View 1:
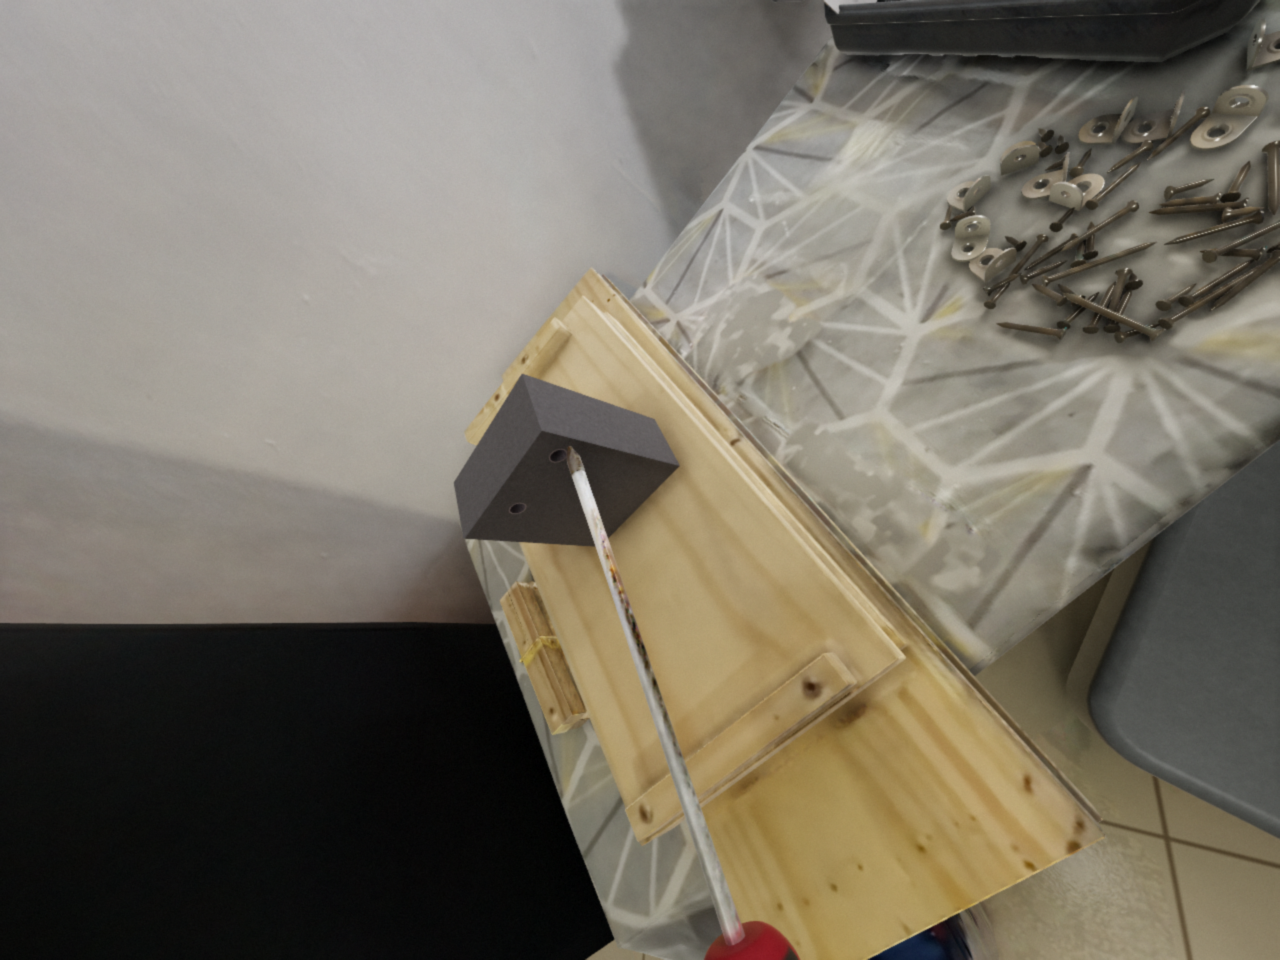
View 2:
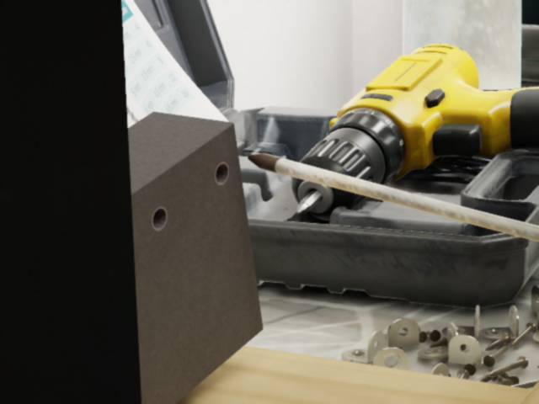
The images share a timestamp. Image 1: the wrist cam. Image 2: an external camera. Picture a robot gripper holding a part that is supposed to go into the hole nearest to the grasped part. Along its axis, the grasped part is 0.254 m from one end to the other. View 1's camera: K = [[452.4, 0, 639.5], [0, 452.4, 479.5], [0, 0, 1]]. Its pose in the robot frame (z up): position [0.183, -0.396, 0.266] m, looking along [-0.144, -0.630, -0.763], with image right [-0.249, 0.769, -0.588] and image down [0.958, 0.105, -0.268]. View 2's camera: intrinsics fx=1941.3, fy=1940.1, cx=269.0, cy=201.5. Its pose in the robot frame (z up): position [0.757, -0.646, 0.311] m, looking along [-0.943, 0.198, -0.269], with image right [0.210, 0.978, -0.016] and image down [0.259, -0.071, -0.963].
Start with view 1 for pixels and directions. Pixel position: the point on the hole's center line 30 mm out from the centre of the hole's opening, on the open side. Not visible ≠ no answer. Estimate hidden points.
(579,516)
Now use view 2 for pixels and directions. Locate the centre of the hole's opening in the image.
(221,173)
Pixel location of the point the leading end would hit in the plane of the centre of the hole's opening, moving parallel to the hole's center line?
(237,155)
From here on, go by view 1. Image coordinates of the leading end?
(569,447)
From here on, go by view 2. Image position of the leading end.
(248,157)
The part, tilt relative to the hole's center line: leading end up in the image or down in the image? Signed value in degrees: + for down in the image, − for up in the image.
-4
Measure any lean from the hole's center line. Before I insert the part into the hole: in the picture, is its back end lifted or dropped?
Dropped
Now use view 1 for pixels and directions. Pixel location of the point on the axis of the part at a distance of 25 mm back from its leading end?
(589,501)
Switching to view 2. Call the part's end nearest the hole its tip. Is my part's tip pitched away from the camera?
Yes.
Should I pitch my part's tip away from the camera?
No.
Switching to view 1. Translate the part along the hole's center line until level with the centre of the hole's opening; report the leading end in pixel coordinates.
(565,438)
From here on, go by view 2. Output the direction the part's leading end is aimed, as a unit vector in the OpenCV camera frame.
[-0.80, -0.21, 0.56]
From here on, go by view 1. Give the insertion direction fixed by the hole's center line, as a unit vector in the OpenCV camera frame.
[-0.36, -0.76, 0.54]
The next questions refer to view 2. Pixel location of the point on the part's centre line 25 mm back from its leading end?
(311,172)
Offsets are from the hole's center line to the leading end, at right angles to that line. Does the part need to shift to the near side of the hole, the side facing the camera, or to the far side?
near
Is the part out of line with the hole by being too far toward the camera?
No
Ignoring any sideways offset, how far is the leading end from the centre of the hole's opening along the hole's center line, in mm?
4.7 mm
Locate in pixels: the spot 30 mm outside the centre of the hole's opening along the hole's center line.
(299,185)
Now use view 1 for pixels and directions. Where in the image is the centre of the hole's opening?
(558,455)
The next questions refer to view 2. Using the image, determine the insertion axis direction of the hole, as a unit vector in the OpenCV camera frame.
[-0.83, -0.14, 0.54]
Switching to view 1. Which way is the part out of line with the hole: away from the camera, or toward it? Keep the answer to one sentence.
It is out of line toward the camera.
